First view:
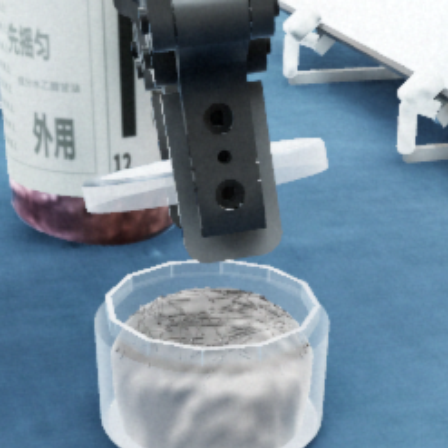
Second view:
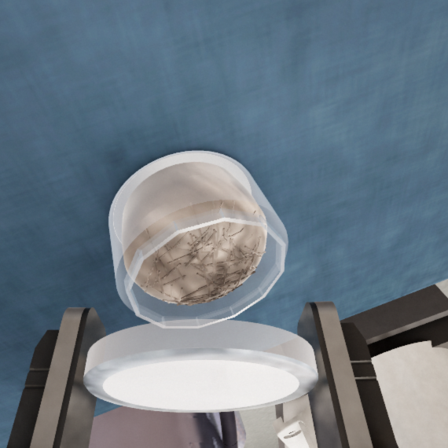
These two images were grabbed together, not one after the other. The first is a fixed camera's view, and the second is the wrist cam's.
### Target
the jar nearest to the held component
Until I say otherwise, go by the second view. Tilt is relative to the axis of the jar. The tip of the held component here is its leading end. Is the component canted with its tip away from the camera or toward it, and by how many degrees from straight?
Tip toward the camera, 8°
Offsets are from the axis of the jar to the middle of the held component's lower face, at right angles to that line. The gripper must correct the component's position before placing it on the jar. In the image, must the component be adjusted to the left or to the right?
To the right
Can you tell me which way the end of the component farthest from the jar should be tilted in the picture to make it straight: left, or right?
Right
